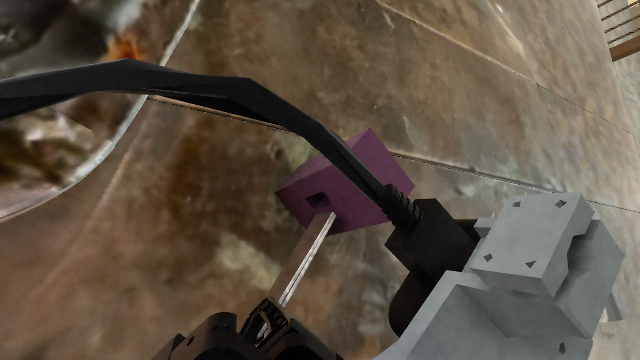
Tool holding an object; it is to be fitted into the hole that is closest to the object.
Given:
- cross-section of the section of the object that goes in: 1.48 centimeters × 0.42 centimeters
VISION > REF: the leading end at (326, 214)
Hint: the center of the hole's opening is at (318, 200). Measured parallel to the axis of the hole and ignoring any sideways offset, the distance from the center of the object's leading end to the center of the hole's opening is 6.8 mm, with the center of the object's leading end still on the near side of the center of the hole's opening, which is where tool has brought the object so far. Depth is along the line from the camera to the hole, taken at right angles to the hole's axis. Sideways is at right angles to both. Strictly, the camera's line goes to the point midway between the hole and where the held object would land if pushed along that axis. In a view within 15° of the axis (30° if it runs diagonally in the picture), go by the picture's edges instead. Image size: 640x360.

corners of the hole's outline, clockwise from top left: (304, 198), (322, 191), (332, 203), (314, 209)
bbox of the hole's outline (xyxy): [304, 191, 332, 209]
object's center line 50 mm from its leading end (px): (283, 286)
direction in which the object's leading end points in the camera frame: [0.45, -0.69, 0.57]
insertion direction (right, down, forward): [0.54, -0.61, 0.58]
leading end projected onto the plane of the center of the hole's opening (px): (332, 207)
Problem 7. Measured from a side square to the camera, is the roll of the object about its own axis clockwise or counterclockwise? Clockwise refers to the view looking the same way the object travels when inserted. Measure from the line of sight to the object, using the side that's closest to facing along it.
clockwise
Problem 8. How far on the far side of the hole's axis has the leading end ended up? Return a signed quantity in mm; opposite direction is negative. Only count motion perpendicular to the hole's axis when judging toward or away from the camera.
-4.6
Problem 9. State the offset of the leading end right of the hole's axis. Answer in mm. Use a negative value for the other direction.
8.9
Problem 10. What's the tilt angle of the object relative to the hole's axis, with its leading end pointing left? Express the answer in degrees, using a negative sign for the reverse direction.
7
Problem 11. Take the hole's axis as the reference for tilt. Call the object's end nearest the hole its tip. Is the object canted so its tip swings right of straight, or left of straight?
Left
